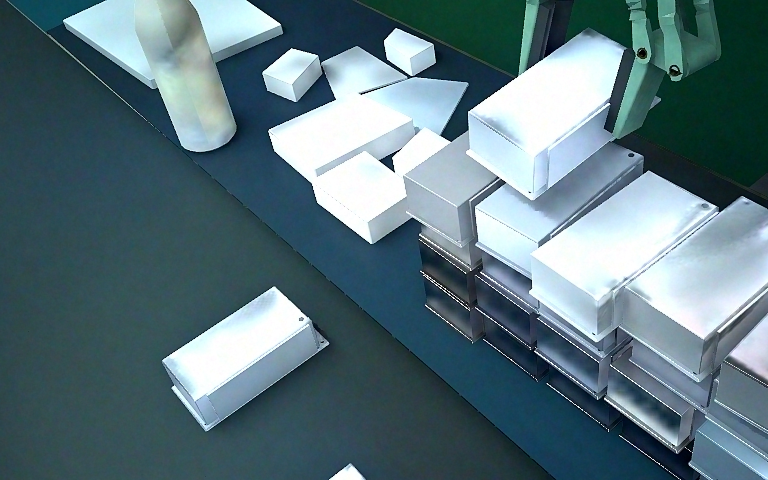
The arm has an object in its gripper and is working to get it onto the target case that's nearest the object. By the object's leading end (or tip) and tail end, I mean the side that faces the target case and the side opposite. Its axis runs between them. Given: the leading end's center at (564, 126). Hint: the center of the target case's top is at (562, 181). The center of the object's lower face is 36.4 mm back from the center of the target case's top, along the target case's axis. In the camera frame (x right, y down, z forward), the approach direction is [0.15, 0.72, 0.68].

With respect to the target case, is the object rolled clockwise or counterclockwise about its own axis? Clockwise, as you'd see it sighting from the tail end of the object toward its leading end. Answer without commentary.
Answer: clockwise
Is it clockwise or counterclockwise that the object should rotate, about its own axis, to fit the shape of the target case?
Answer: counterclockwise
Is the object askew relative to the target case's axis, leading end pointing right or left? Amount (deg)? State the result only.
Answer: 3° left
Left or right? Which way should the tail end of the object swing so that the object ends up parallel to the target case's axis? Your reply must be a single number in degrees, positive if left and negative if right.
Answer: 3
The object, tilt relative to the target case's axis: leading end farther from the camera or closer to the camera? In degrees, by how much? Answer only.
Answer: 8° farther
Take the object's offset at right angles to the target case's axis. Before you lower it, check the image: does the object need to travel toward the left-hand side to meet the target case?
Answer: Yes
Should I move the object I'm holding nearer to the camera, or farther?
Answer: I should move it nearer.
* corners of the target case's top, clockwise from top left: (473, 205), (579, 126), (648, 156), (542, 244)
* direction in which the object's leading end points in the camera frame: [0.12, 0.61, 0.78]
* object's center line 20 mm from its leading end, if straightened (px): (564, 98)
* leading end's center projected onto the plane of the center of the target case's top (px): (564, 173)
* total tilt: 9°
